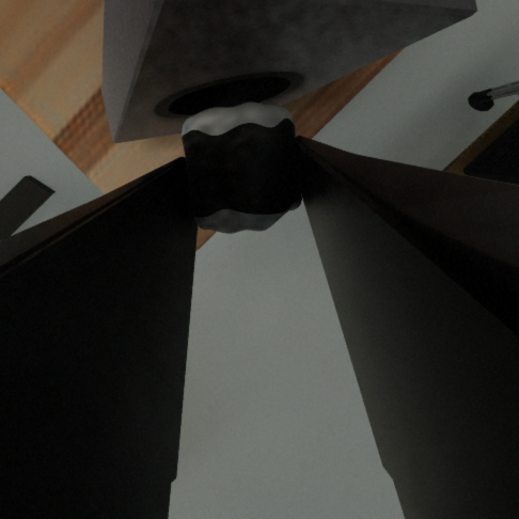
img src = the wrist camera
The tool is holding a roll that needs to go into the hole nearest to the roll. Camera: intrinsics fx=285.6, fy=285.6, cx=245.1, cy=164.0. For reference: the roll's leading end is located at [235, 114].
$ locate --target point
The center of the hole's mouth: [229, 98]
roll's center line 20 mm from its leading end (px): [243, 179]
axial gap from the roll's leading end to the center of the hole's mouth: 5.3 mm

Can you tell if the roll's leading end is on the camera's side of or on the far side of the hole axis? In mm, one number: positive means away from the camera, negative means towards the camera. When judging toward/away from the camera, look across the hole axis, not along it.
-0.8

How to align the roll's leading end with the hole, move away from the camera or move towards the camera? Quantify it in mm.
0.8 mm away
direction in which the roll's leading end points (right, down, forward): [-0.12, -0.99, 0.08]

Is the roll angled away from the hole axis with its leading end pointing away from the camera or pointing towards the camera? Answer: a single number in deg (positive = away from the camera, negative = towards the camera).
6

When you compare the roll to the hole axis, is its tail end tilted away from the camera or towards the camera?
towards

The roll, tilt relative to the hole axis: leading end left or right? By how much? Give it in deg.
6 degrees right

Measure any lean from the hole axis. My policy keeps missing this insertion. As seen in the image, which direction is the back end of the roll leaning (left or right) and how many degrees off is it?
Left, 6 degrees
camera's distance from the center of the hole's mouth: 9.1 cm
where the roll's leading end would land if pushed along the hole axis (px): [231, 97]
